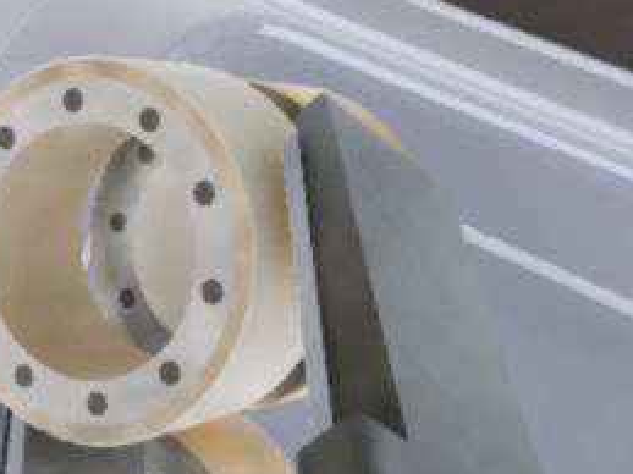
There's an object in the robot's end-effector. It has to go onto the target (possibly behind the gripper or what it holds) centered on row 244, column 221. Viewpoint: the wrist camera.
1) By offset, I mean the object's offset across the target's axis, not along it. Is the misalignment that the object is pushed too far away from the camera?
No
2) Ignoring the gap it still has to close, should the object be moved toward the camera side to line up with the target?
No
